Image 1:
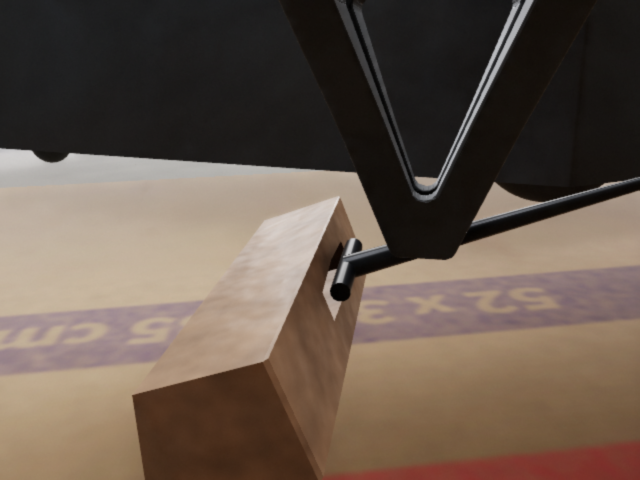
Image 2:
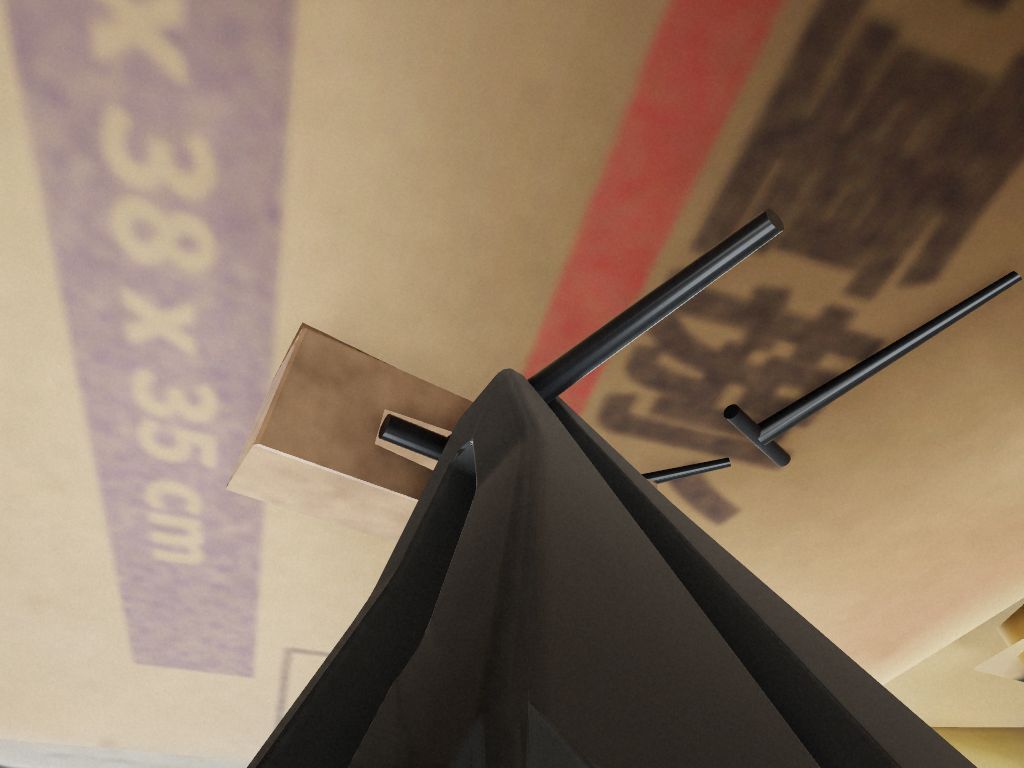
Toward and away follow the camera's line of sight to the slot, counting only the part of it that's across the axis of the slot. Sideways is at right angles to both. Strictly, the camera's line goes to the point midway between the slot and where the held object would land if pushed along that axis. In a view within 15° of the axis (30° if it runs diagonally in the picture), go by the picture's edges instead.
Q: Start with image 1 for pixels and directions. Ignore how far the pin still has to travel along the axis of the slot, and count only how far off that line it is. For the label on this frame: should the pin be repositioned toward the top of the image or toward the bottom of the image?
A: Bottom
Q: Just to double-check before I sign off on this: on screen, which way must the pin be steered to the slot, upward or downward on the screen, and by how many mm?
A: Downward, 1.7 mm
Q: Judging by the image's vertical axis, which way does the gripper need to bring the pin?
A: Down
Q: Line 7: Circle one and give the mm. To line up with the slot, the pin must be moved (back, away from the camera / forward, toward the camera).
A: Forward, toward the camera, 1.1 mm
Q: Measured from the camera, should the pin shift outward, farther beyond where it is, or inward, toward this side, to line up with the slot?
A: Inward
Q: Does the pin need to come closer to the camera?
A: Yes.
